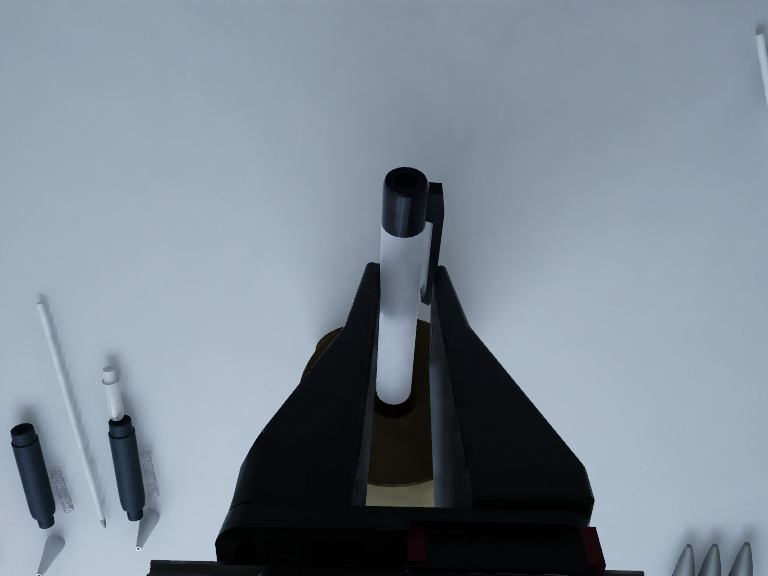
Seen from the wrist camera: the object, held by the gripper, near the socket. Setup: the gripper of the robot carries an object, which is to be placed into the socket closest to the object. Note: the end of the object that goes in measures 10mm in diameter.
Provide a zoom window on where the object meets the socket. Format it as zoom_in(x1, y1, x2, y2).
zoom_in(300, 270, 470, 440)
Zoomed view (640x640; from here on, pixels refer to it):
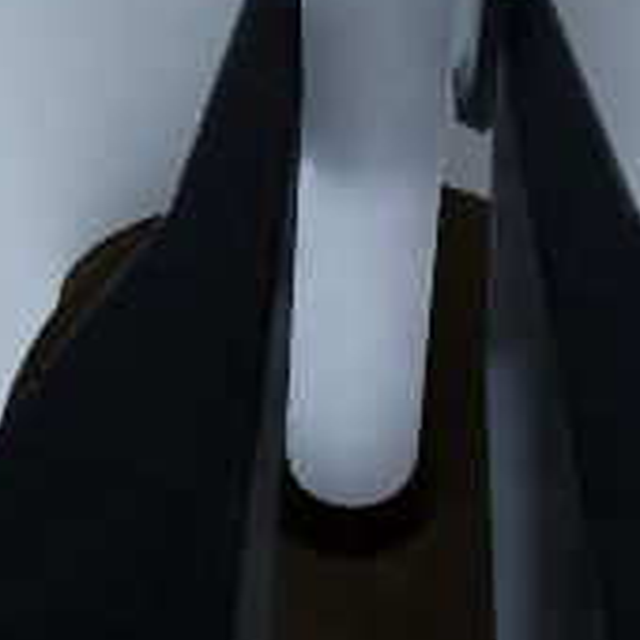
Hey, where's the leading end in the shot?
(351, 453)
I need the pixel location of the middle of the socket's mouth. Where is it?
(349, 470)
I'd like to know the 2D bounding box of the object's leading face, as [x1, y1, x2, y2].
[286, 400, 417, 508]
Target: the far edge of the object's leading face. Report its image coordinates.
(353, 400)
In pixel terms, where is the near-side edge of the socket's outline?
(346, 558)
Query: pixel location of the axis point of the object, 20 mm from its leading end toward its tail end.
(362, 292)
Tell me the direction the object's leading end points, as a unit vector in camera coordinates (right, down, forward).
[-0.03, 0.67, 0.74]
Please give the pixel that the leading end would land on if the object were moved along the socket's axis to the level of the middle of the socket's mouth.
(350, 472)
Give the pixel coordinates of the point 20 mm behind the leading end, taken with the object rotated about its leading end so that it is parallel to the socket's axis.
(356, 324)
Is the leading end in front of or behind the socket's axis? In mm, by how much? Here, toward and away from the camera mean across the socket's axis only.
0.2 mm in front
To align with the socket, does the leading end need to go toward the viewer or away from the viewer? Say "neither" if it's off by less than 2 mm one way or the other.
neither
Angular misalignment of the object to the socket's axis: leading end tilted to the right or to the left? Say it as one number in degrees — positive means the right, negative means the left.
-1
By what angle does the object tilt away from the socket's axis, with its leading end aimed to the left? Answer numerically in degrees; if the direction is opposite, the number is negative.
1
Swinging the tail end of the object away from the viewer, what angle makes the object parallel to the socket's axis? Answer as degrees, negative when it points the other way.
-8
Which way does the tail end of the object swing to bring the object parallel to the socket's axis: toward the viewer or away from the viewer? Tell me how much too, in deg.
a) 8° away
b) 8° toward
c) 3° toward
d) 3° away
b
